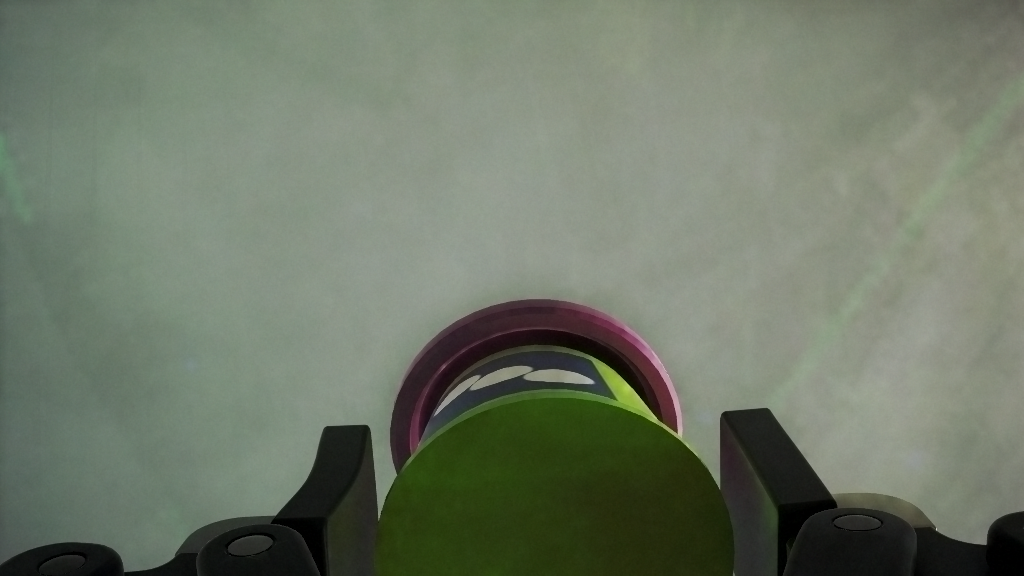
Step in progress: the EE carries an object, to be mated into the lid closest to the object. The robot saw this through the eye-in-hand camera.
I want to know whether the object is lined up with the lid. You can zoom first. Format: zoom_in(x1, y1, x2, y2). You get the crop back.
zoom_in(340, 176, 740, 576)
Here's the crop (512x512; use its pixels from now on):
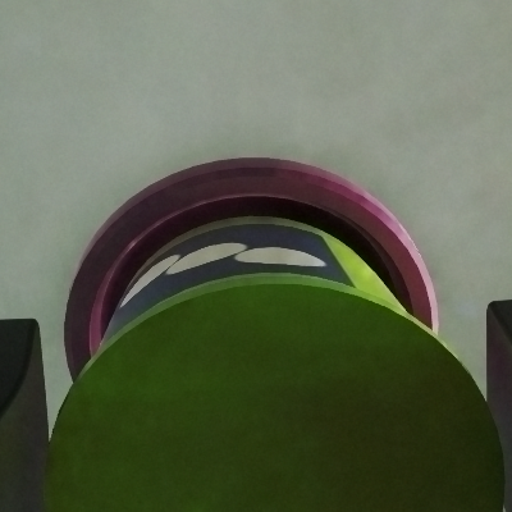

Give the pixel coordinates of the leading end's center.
(253, 341)

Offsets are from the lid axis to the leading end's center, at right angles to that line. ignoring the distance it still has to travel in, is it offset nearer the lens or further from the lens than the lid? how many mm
nearer the lens, 1 mm

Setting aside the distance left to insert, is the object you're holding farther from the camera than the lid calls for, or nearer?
Nearer

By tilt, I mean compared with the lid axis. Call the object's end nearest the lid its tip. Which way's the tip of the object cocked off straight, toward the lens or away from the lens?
Away

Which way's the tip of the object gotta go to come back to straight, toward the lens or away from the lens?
Toward

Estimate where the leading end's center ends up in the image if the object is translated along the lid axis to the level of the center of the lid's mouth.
(252, 332)

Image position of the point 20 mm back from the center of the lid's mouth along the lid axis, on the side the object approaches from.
(256, 405)

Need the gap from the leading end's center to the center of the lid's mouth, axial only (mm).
3

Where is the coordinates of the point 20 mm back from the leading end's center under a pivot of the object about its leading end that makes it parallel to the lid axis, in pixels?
(259, 410)

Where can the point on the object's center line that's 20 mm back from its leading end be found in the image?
(254, 398)

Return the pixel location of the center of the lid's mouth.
(251, 338)

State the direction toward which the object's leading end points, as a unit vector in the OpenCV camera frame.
[0.01, -0.21, 0.98]

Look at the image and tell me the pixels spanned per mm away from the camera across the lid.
6.8

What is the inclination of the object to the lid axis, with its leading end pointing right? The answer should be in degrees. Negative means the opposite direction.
1.2

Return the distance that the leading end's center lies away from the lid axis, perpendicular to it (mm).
1
